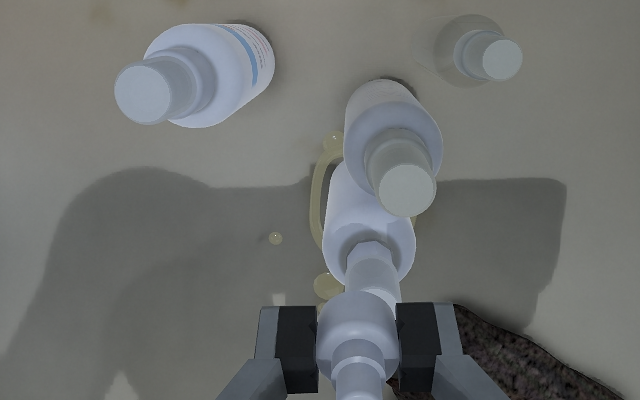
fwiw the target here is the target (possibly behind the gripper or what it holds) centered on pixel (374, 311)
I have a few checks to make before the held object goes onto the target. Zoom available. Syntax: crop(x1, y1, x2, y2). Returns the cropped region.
crop(240, 190, 450, 400)
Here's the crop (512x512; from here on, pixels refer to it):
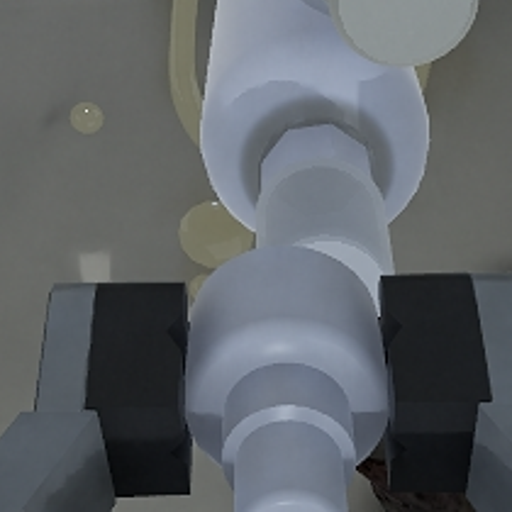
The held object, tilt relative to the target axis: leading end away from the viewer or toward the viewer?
toward
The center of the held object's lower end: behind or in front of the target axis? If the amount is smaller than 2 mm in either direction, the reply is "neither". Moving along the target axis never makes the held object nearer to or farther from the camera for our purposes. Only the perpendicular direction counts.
in front
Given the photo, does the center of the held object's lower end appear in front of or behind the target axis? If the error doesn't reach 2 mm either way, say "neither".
in front
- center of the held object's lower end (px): (283, 327)
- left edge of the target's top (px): (260, 298)
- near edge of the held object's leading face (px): (279, 245)
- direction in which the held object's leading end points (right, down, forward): [0.04, -0.36, 0.93]
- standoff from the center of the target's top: 12 mm
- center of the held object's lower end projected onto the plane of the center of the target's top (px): (282, 275)
